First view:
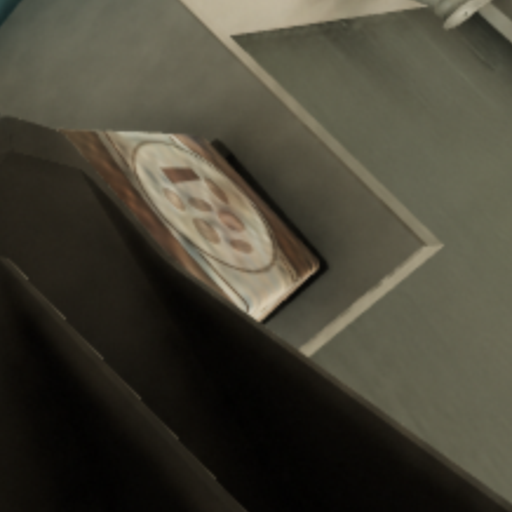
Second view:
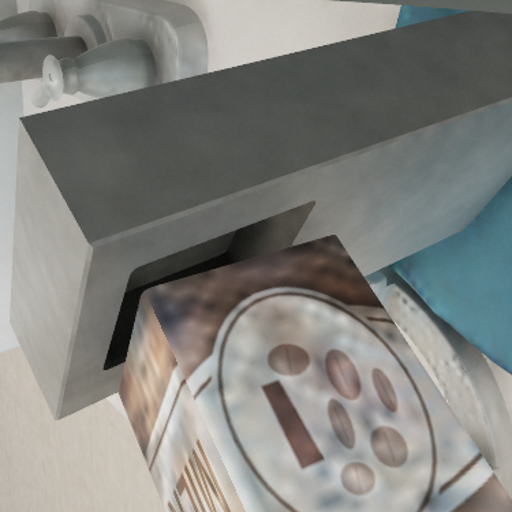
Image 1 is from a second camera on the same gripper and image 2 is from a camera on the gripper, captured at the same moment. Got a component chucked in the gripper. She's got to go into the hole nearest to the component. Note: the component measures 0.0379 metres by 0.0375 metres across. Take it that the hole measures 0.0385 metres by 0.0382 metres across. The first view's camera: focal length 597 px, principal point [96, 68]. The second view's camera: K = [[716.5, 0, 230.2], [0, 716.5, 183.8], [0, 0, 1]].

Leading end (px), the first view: [200, 250]
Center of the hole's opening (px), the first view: [211, 251]
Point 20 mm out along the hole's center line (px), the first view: [170, 252]
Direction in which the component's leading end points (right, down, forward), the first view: [0.56, 0.11, 0.82]
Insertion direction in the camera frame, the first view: [0.58, 0.23, 0.78]
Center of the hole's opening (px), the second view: [206, 288]
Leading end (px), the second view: [223, 318]
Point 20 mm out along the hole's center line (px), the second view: [262, 380]
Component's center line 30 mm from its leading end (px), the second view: [302, 471]
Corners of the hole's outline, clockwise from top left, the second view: [131, 269], [318, 198], [258, 302], [101, 372]
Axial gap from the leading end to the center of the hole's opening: 0.65 cm
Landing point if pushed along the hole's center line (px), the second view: [205, 289]
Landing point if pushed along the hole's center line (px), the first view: [212, 250]
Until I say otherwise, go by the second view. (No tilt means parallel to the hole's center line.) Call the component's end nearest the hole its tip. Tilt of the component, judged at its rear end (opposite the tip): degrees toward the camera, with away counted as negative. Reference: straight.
6°
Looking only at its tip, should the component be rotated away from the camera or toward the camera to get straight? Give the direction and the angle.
Toward the camera, 6°
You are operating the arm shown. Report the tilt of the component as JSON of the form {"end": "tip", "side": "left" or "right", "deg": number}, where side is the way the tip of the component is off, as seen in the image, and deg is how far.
{"end": "tip", "side": "right", "deg": 4}
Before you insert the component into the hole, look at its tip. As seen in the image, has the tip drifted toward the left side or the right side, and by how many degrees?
The right side, 4 degrees
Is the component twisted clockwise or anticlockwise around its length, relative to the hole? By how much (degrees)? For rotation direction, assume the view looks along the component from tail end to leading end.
Anticlockwise, 1°
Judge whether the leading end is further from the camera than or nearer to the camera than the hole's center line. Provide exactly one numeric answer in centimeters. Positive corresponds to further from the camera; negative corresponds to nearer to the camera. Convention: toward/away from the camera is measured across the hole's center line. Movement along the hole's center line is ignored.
0.03
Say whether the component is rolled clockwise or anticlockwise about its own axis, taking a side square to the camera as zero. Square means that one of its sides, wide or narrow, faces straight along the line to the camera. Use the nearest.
Clockwise
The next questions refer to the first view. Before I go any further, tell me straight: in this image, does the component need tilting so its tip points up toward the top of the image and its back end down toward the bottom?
No
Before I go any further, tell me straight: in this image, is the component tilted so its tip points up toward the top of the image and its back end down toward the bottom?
Yes
